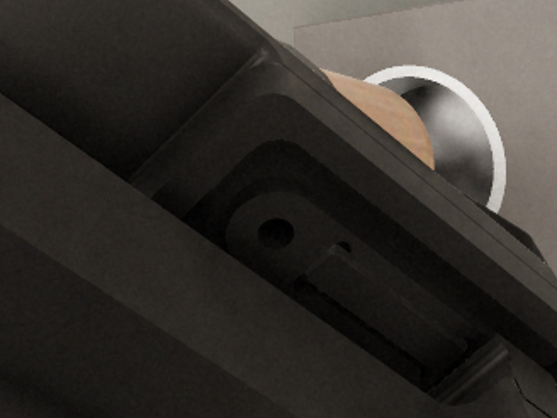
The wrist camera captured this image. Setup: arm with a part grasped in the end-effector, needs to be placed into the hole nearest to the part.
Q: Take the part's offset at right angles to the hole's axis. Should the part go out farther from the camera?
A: No
